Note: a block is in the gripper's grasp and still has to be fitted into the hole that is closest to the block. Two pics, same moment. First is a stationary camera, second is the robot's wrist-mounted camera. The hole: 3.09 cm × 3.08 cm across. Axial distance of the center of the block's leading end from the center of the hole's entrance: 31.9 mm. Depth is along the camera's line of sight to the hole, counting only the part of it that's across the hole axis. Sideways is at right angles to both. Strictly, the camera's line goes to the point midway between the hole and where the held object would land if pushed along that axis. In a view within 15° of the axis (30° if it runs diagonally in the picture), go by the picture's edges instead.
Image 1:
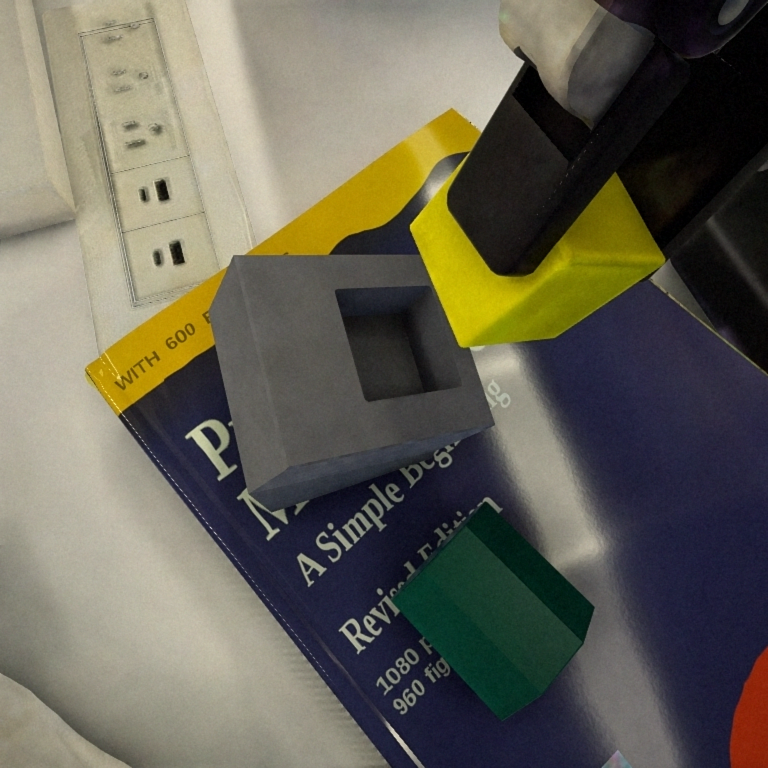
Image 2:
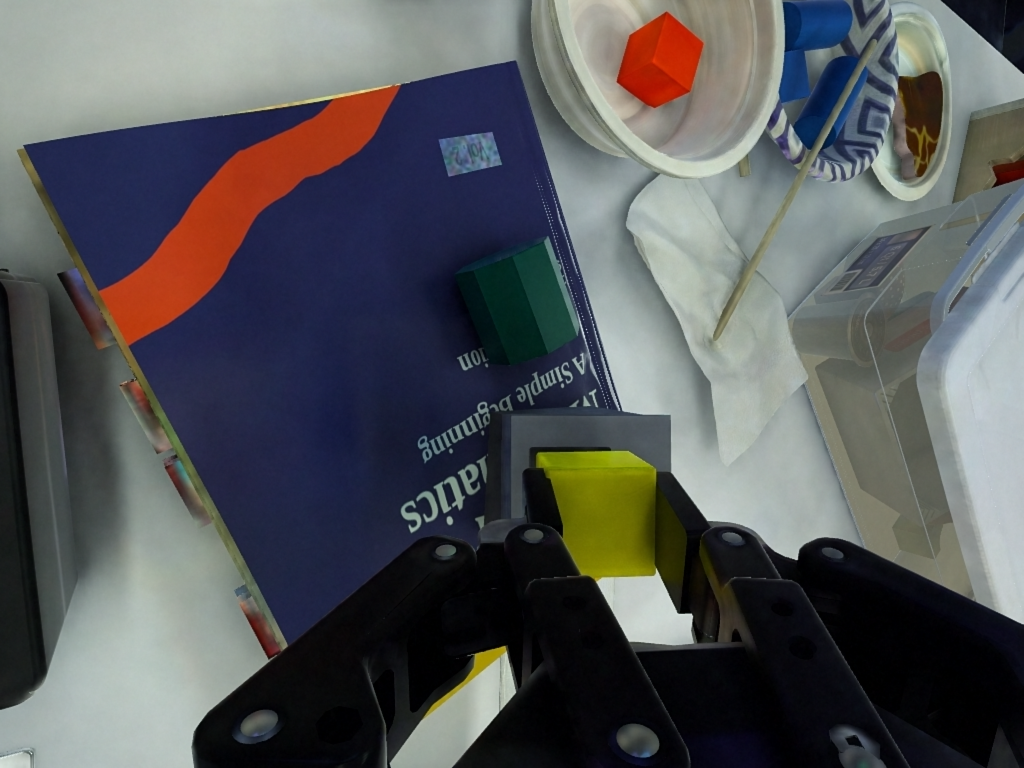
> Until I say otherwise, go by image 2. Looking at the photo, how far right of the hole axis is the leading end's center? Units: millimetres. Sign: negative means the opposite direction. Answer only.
-3.0

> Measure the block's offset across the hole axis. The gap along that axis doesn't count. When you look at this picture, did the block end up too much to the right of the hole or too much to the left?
left

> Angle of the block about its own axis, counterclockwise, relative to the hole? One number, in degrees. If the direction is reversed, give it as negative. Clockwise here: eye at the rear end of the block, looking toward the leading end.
1

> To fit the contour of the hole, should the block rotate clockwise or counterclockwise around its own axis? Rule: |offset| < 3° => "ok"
ok

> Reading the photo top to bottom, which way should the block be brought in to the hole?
Toward the bottom

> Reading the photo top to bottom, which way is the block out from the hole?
Toward the top

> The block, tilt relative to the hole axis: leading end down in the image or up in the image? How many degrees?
5° up

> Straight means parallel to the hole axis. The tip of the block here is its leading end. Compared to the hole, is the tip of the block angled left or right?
Right.

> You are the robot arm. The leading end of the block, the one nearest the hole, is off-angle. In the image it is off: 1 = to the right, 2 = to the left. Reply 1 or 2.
1
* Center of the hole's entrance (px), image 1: (400, 339)
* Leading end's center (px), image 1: (483, 284)
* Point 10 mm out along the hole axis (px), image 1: (419, 323)
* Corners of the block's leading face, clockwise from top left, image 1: (406, 226), (503, 232), (554, 339), (458, 350)
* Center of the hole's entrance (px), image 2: (570, 488)
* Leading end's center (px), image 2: (583, 497)
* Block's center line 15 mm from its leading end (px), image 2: (591, 509)
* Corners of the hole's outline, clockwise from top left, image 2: (529, 446), (610, 446), (611, 529), (529, 531)
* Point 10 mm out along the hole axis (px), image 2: (576, 492)
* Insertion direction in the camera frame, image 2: [-0.12, 0.05, 0.99]
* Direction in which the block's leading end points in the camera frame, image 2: [-0.05, -0.04, 1.00]
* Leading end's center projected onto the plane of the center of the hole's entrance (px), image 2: (562, 485)
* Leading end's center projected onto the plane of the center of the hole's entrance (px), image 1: (410, 341)
